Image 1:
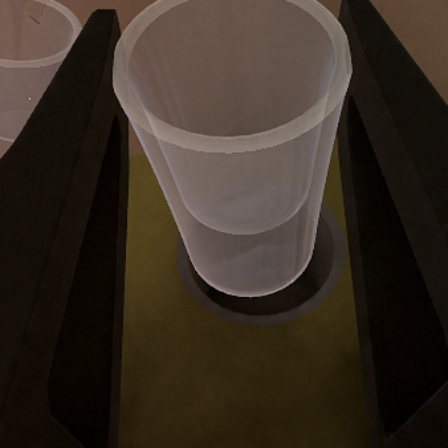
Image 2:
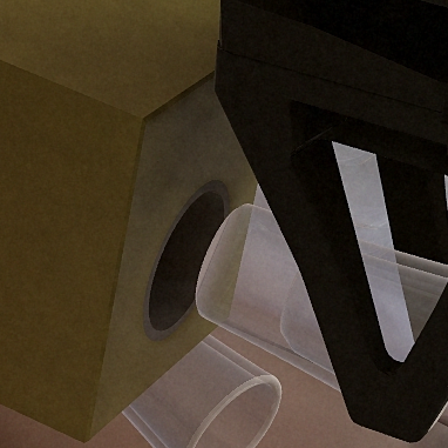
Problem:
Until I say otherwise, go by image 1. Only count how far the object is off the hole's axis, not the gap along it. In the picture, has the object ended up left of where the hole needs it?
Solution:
Yes
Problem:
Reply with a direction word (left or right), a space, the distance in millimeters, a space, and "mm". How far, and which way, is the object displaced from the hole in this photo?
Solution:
left 2 mm
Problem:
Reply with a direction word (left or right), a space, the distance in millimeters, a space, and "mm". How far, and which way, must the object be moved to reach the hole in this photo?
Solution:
right 2 mm
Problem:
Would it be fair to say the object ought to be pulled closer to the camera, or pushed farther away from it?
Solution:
pushed
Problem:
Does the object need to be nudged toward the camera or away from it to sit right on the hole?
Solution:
Away from it
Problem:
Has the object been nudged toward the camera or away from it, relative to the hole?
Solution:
Toward it
